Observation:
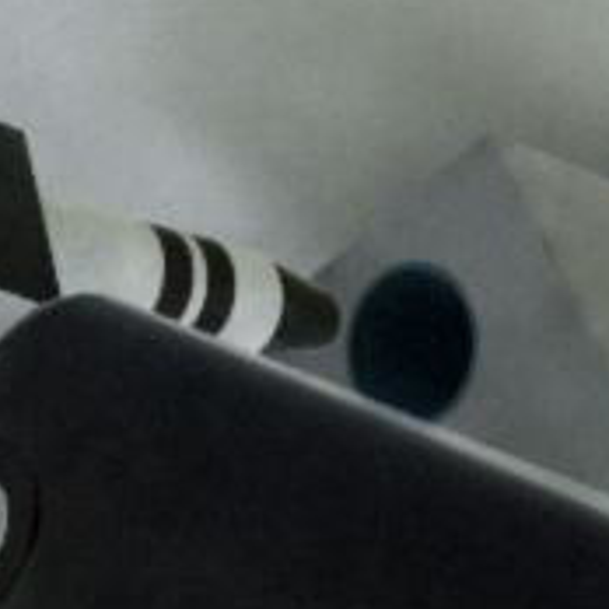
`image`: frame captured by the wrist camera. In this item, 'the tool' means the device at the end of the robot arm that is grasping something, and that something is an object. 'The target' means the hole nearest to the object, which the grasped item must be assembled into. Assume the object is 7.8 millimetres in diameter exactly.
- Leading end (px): [323, 321]
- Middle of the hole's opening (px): [409, 344]
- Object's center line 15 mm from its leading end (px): [182, 287]
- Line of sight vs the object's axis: 43°
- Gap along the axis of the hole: 14 mm
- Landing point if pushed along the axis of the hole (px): [441, 356]
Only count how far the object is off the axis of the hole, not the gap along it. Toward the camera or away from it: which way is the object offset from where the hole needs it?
Toward
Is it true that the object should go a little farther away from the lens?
Yes
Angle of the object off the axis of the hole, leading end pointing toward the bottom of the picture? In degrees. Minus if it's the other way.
-2
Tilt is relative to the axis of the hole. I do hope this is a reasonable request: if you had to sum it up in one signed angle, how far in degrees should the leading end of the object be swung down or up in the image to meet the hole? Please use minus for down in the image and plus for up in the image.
-2°
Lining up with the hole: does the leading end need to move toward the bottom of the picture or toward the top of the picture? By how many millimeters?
0 mm
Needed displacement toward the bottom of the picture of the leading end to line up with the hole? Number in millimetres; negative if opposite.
0
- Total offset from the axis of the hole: 3 mm
